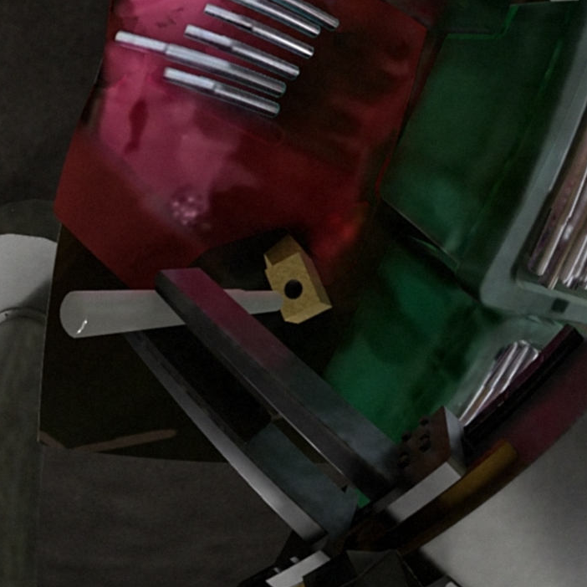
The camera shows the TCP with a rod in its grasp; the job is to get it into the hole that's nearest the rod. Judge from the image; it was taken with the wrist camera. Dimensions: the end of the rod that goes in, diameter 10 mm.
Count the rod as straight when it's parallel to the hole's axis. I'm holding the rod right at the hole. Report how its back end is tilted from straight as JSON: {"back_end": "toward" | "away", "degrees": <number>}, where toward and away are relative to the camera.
{"back_end": "toward", "degrees": 3.0}

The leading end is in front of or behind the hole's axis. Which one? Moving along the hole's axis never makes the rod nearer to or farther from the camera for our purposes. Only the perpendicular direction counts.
In front

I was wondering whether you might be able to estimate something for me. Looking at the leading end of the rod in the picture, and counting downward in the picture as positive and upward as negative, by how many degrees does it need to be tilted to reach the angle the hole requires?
+7.9°

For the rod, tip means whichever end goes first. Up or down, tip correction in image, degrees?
Down 7.9°
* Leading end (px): (275, 300)
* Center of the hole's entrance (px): (293, 289)
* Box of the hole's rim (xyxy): [284, 280, 301, 298]
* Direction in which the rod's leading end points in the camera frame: [0.44, -0.03, 0.90]
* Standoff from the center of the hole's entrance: 25.9 mm
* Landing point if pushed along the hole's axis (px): (294, 306)
